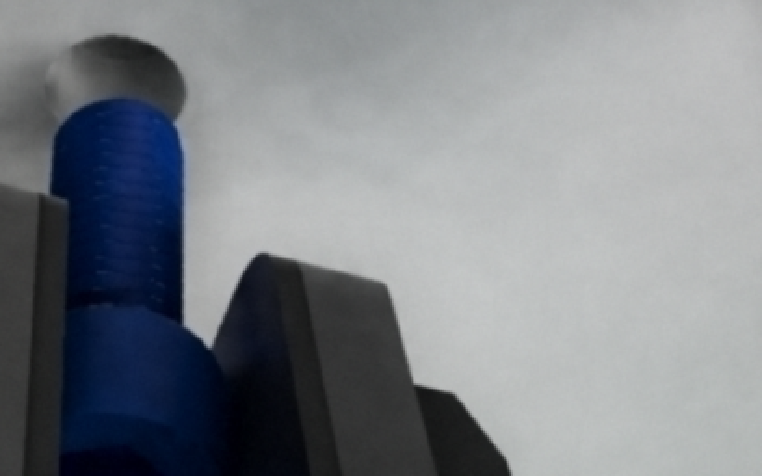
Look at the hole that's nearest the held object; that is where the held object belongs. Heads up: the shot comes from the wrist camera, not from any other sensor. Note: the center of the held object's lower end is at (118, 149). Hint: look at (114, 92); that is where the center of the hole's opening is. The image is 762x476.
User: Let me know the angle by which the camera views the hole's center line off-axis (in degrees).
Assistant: 40
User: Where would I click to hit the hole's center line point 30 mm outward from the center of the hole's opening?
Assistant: (77, 446)
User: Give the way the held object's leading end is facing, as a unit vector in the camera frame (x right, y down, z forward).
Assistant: [0.06, -0.68, 0.73]
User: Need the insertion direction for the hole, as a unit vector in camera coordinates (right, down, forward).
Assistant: [0.10, -0.69, 0.72]
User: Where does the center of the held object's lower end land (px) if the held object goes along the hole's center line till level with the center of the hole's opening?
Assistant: (124, 90)
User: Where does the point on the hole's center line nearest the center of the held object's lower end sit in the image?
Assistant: (108, 150)
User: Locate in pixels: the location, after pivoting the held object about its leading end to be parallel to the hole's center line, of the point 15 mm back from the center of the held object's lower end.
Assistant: (101, 321)
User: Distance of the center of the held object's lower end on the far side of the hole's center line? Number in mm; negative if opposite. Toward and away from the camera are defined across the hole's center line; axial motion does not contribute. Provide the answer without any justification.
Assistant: 0
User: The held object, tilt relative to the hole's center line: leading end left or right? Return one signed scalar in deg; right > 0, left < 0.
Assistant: -2
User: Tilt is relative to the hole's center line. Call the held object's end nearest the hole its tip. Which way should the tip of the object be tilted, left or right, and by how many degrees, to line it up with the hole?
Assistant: Right, 2 degrees
